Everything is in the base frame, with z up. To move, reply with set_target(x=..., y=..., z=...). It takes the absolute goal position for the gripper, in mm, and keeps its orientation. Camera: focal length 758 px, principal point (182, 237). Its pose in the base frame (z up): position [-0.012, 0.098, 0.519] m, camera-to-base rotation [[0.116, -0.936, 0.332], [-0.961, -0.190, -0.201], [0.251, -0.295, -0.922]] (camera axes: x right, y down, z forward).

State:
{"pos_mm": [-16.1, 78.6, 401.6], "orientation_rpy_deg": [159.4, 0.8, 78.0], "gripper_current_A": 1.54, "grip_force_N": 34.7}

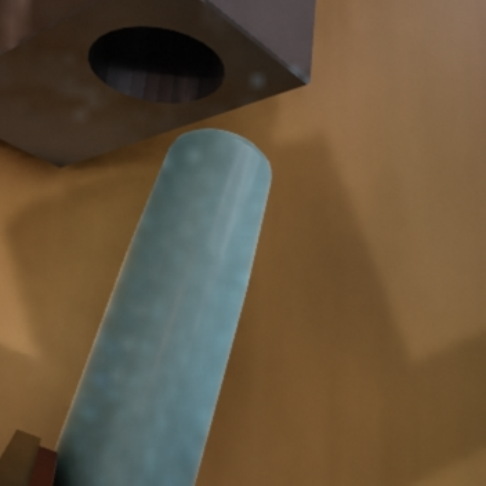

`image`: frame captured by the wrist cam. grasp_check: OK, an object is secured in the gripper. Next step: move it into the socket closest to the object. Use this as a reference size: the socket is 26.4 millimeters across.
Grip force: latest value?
34.7 N
